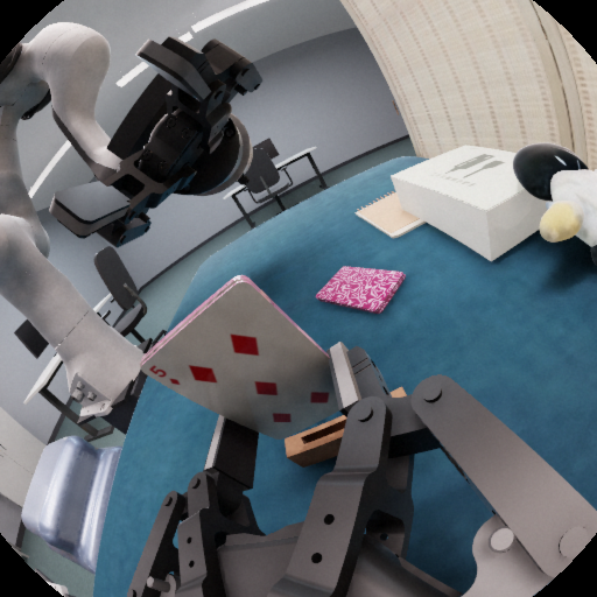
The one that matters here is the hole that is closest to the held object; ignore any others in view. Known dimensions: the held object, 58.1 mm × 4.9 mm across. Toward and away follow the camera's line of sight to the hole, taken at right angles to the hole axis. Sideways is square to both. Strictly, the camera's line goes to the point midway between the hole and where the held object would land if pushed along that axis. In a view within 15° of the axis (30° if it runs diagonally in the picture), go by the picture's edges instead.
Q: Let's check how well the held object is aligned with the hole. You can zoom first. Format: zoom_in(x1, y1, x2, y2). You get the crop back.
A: zoom_in(150, 240, 460, 550)
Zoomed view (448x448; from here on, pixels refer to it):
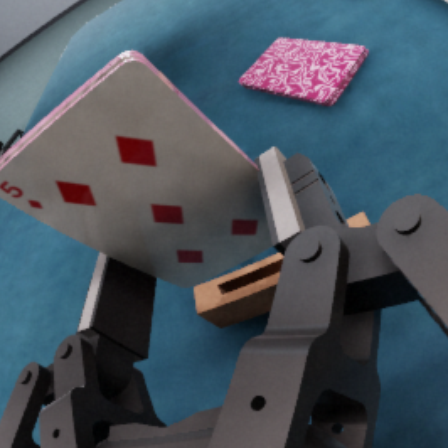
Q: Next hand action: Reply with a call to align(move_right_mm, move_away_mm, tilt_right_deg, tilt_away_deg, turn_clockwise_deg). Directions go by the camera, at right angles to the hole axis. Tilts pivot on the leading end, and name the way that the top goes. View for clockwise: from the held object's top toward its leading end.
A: align(7.6, 2.1, 10, 2, 0)
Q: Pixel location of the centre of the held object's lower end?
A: (245, 255)
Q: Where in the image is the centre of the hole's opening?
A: (280, 265)
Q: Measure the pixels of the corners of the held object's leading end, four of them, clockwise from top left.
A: (184, 278), (309, 212), (313, 223), (186, 289)
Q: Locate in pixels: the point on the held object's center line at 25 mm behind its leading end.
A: (204, 232)
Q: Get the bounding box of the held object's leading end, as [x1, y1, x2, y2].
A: [184, 212, 313, 289]
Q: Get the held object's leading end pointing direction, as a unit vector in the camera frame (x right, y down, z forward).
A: [0.57, 0.61, 0.55]
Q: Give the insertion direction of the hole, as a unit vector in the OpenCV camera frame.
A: [0.46, 0.73, 0.50]
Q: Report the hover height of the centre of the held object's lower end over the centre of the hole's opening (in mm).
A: 25.2
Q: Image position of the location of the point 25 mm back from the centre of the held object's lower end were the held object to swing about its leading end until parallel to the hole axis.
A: (213, 221)
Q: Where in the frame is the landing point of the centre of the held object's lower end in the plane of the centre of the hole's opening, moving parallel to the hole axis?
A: (269, 280)
